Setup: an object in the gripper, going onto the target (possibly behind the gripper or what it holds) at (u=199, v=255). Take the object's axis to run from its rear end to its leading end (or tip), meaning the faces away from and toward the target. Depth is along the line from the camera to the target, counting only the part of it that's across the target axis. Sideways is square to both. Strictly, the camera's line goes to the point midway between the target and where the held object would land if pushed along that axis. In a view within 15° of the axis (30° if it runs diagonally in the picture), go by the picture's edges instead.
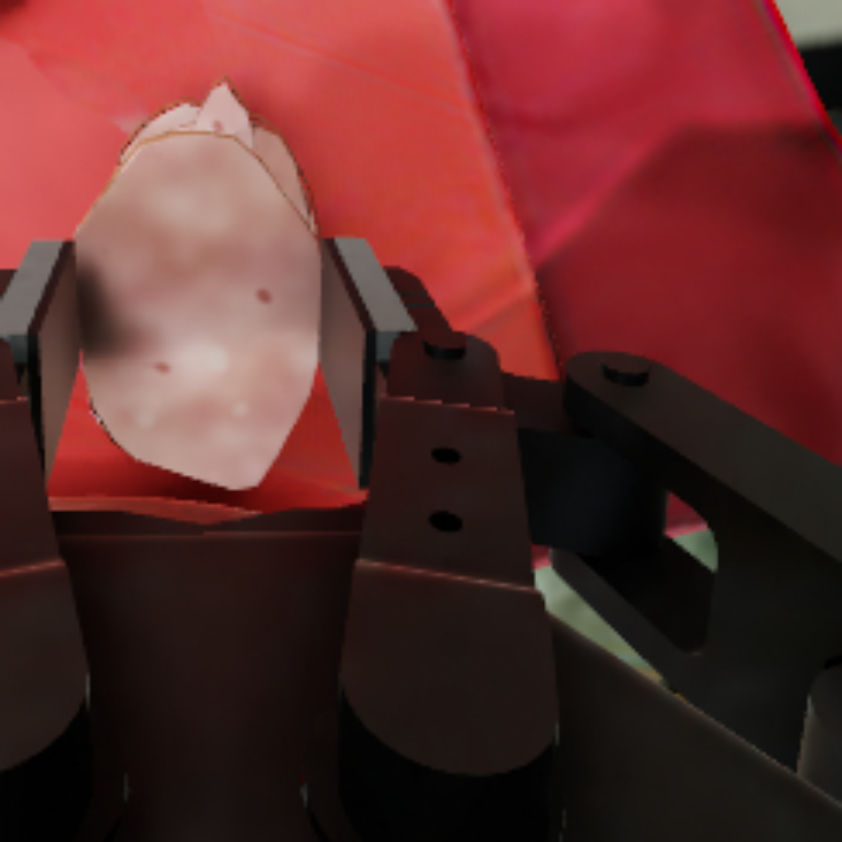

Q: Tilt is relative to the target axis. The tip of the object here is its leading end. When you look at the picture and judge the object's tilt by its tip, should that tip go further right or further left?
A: The tip should go further right.

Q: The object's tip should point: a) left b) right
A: b

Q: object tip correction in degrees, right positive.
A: 10

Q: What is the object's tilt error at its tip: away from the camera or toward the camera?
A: The tip is off by 6° toward the camera.

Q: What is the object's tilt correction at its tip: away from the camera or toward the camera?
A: The tip needs 6° away from the camera.

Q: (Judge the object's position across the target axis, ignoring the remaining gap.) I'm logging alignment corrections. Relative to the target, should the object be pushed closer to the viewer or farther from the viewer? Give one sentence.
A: It should be pushed farther from the viewer.

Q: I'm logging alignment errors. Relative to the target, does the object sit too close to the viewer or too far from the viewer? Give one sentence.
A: It sits too close to the viewer.

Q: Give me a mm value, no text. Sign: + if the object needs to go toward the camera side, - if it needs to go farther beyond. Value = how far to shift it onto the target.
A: -2

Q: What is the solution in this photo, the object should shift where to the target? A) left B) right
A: A
